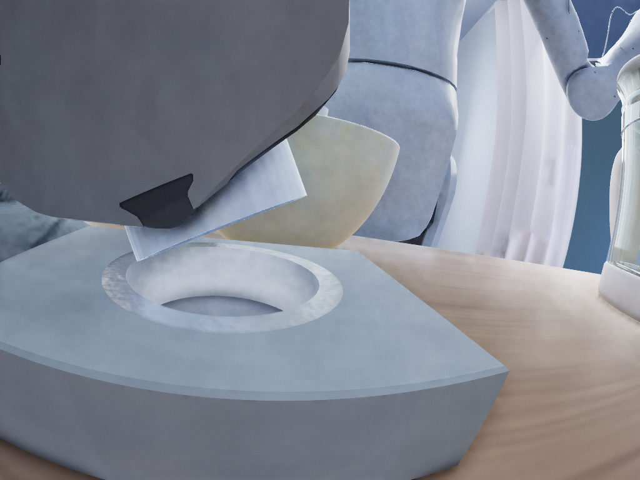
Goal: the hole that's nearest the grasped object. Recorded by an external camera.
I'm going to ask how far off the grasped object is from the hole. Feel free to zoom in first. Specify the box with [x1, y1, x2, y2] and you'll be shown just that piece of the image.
[20, 30, 400, 410]
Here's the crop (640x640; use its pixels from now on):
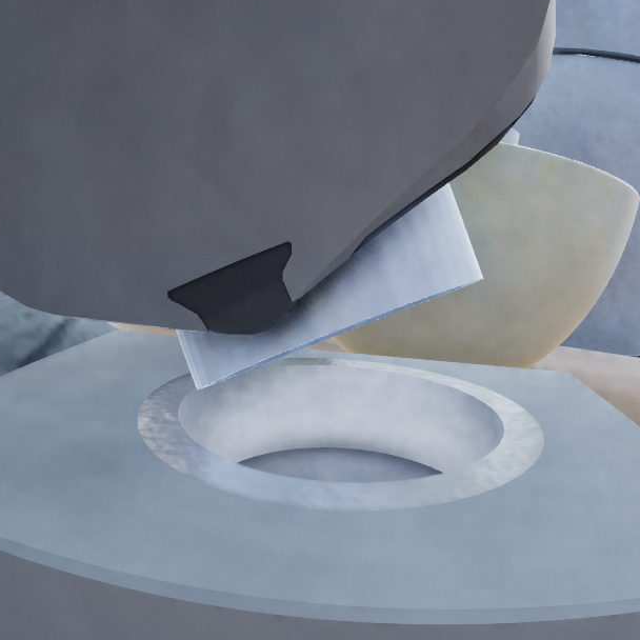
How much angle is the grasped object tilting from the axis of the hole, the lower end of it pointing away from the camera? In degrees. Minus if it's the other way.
-11
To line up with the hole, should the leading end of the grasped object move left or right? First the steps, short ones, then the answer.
Lower end at (339, 332), hole at (341, 406)
Gap along the axis ≈ 9.3 mm
Pushed straight in, it lands at (335, 406)
Its miss has a component of 6.5 px left
Scale that way ≈ 7.94 px/mm
Offset = 6.5 / 7.94 = 0.8 mm
Final answer: right
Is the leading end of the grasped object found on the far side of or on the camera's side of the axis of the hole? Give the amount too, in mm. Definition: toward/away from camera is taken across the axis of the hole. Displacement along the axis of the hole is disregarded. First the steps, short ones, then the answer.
Lower end at (339, 332), hole at (341, 406)
Gap along the axis ≈ 9.3 mm
Pushed straight in, it lands at (335, 406)
Its miss has a component of 0.1 px towards the camera
Scale that way ≈ 2.61 px/mm
Offset = 0.1 / 2.61 = 0.0 mm
Final answer: 0.0 mm
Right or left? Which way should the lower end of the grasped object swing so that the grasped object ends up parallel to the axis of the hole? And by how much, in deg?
25 deg left
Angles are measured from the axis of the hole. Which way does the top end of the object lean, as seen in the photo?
Left
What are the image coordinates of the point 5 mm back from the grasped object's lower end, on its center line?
(325, 293)
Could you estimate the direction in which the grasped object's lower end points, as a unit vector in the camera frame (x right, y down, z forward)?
[0.33, 0.93, 0.14]
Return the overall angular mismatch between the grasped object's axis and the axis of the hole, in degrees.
27
